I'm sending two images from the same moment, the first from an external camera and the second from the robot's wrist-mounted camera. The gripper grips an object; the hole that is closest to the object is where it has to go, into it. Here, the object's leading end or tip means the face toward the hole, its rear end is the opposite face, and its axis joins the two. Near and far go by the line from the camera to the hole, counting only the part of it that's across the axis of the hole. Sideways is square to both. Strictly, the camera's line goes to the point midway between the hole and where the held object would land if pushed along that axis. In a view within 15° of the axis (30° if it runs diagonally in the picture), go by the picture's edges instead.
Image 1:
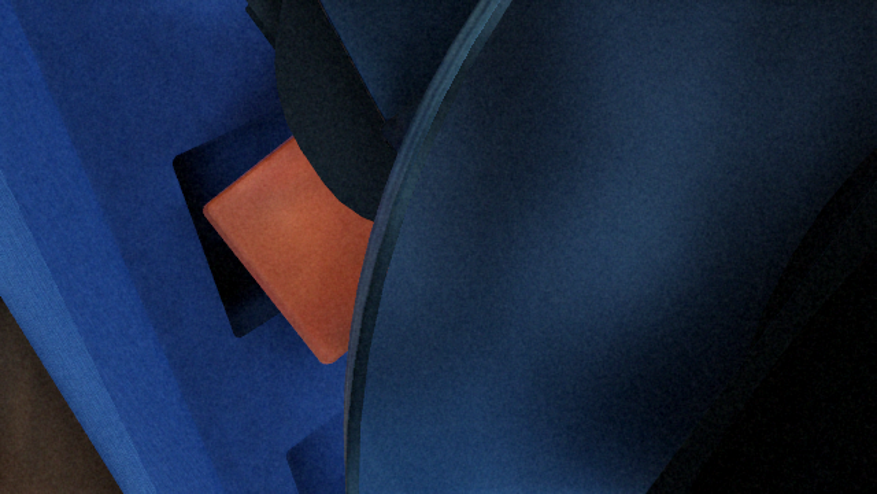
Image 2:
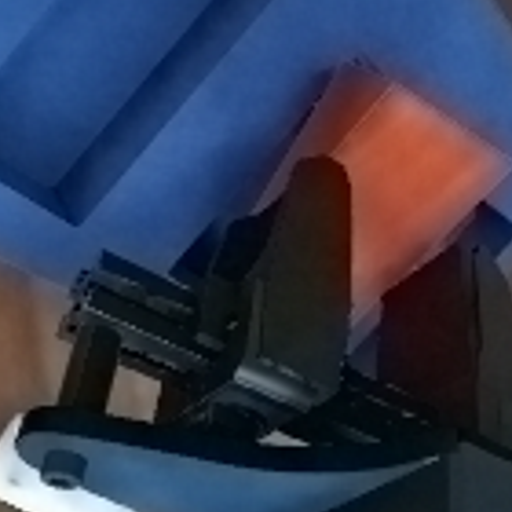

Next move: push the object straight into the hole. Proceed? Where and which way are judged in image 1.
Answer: Not yet. Swing the object's rear end 20° toward the bottom of the picture and 11° to the far side, pivoting on its leading end. Twist it 10° clockwise, as seen from its rear end. Then guide it straight in.
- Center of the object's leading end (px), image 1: (382, 180)
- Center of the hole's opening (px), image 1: (349, 174)
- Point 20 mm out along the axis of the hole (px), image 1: (431, 188)
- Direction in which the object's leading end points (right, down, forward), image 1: [-0.57, 0.19, 0.80]
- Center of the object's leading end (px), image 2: (325, 218)
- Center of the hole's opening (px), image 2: (303, 199)
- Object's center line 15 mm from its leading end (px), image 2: (349, 243)
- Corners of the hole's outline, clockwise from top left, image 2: (361, 49), (431, 128), (253, 327), (163, 276)
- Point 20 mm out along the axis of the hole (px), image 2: (356, 250)
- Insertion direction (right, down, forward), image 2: [-0.52, -0.55, 0.65]
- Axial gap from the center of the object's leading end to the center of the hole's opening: 8 mm
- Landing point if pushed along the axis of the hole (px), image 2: (304, 198)
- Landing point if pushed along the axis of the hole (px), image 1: (351, 175)
